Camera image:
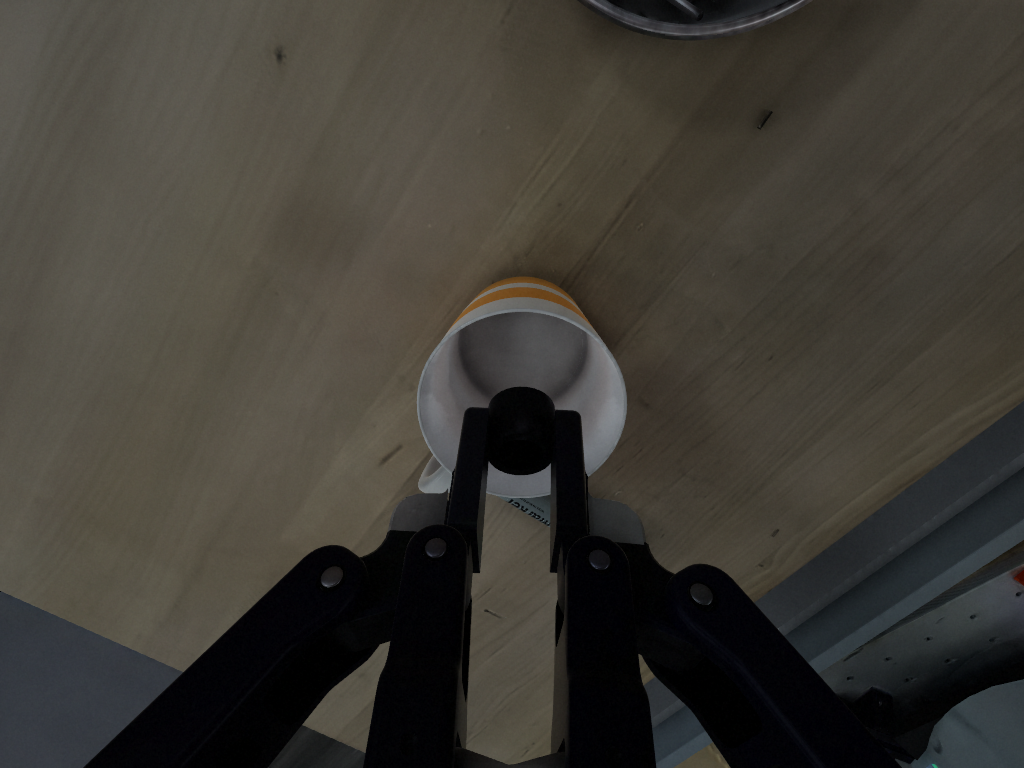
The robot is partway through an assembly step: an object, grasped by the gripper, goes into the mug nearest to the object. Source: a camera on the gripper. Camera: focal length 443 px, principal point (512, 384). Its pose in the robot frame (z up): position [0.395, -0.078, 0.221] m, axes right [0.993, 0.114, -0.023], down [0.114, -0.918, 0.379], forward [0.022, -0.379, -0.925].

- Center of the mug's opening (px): (521, 411)
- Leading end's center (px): (521, 411)
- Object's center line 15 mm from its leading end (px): (520, 449)
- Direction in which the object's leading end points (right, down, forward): [0.04, -0.67, 0.74]
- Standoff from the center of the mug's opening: 15.3 mm
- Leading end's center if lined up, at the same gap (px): (520, 433)
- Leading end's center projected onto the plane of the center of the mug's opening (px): (521, 391)
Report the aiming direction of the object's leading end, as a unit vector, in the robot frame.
[-0.02, 0.34, -0.94]
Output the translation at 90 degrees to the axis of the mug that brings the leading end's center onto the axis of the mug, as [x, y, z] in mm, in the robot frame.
[0.8, -7.5, 0.0]
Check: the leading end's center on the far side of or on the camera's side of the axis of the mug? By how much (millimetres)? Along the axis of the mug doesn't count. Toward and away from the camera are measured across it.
Camera's side, 7.6 mm
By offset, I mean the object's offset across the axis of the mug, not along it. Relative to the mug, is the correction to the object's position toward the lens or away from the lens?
Away from the lens
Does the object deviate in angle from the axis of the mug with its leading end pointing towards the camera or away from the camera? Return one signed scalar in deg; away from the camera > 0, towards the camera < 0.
-20
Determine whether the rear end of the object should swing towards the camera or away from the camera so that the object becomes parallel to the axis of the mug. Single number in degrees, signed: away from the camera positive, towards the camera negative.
-20
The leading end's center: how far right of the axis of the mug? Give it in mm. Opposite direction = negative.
0.1
